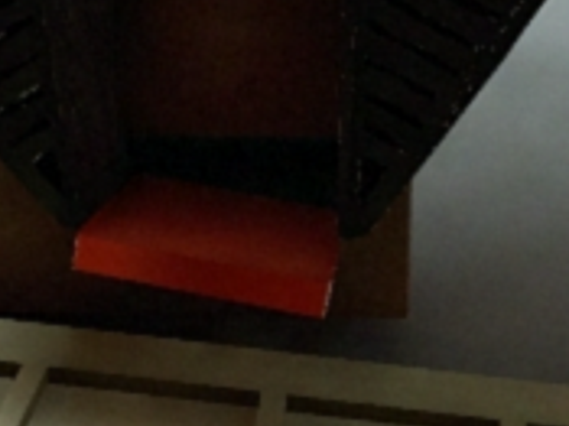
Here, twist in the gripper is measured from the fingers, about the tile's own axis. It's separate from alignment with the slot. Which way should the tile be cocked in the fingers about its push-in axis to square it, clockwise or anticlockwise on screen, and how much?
anticlockwise, 10°

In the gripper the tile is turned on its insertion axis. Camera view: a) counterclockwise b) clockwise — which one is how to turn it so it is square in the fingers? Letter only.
a

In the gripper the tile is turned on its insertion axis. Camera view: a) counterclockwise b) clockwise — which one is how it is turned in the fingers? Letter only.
b

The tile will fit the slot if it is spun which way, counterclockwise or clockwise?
counterclockwise

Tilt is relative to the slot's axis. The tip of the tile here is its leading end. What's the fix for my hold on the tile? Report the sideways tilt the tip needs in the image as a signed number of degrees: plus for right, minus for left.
-4°

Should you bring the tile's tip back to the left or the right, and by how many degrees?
The left, 4°

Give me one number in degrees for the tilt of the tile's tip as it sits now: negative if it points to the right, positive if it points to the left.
-4°

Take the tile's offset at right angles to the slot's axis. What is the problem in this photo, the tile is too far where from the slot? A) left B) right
B

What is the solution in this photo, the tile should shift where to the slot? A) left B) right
A

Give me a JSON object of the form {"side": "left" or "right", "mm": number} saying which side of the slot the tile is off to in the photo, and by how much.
{"side": "right", "mm": 3}

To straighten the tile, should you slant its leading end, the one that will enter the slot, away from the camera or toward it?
toward

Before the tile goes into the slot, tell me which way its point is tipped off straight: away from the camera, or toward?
Away
